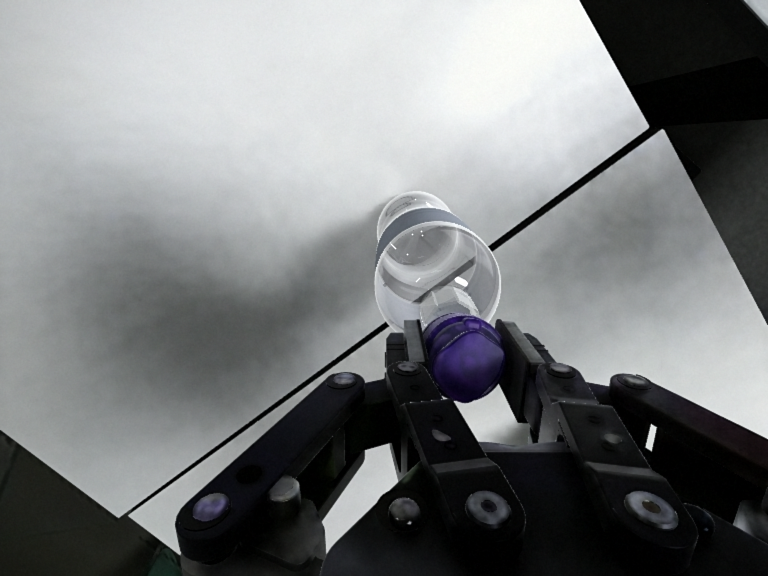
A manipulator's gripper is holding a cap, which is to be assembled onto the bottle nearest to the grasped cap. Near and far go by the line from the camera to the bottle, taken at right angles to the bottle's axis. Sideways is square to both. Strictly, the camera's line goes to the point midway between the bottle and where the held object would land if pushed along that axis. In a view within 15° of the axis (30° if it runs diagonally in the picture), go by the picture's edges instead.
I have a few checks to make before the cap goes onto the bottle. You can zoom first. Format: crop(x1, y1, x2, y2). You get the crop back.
crop(330, 230, 540, 440)
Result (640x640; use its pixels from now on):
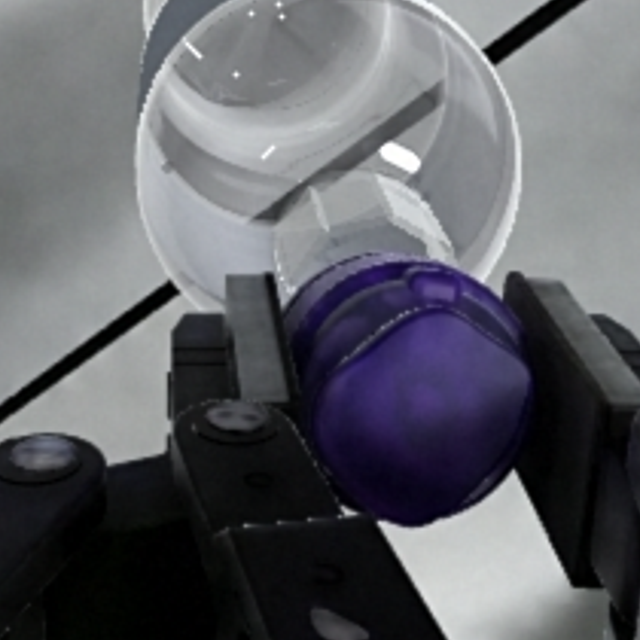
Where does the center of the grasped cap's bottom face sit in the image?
(385, 373)
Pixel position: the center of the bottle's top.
(373, 298)
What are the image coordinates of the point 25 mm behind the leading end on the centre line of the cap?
(423, 409)
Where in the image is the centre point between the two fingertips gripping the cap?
(384, 344)
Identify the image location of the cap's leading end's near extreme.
(338, 259)
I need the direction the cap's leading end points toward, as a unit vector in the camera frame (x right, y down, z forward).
[0.01, 0.00, 1.00]
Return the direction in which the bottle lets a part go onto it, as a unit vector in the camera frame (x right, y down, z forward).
[-0.01, -0.33, 0.94]
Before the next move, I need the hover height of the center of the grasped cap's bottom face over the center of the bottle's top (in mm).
21.5 mm
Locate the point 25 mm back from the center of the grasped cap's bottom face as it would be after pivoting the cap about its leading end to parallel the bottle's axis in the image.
(423, 480)
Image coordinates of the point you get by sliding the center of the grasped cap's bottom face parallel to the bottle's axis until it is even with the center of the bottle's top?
(360, 304)
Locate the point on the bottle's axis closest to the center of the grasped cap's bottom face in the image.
(399, 367)
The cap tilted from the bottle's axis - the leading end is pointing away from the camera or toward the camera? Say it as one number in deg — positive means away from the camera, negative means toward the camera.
18
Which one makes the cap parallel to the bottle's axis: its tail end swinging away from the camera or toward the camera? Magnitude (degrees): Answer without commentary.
away, 18 degrees
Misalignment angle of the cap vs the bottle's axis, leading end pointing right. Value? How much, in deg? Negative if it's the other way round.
-6
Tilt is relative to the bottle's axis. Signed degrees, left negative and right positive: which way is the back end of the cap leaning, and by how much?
+6°
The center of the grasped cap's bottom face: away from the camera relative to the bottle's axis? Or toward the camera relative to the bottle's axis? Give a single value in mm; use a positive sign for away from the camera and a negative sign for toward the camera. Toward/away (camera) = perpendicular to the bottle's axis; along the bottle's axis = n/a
0.2
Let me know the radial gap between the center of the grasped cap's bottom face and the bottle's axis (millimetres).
2.0 mm
